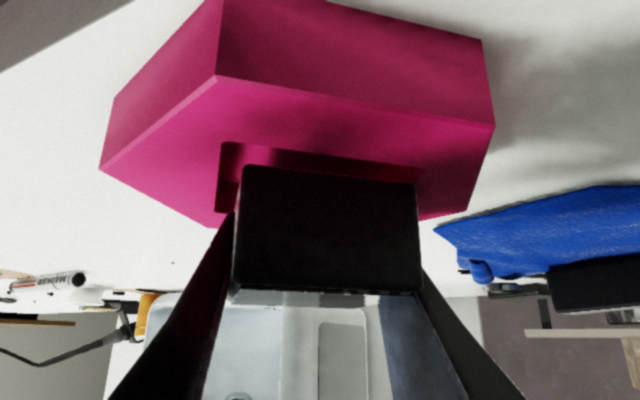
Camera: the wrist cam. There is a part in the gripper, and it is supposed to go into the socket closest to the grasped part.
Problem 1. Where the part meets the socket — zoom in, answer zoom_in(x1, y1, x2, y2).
zoom_in(200, 0, 560, 360)
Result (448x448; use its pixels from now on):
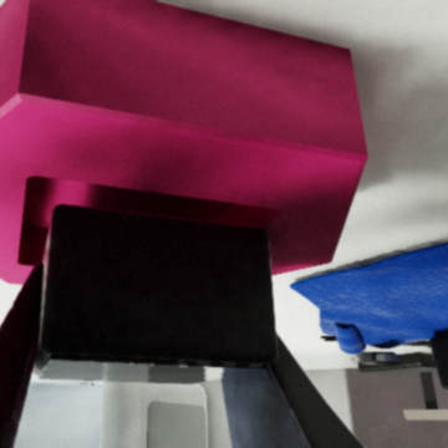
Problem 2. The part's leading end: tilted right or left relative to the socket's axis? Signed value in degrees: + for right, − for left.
0.3
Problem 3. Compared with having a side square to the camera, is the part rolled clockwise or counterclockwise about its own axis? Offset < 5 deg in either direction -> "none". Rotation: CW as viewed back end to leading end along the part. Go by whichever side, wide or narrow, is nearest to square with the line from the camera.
clockwise
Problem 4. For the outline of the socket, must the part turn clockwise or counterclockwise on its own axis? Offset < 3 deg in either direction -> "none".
none
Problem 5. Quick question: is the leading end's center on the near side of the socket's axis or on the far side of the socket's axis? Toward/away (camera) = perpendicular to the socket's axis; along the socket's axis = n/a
far side
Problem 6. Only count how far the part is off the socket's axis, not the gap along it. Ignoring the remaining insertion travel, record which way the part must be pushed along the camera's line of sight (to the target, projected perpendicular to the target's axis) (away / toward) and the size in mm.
Toward, 5.5 mm
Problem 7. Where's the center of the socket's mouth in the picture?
(131, 241)
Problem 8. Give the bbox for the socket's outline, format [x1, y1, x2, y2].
[17, 174, 285, 280]
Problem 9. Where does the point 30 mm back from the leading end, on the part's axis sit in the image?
(137, 370)
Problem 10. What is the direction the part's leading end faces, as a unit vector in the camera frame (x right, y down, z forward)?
[0.01, -0.94, 0.34]
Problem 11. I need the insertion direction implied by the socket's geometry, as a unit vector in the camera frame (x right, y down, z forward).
[0.01, -0.94, 0.34]
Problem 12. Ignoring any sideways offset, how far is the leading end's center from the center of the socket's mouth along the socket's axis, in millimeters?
0.5 mm
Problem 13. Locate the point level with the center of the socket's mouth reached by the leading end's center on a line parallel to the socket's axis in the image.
(140, 249)
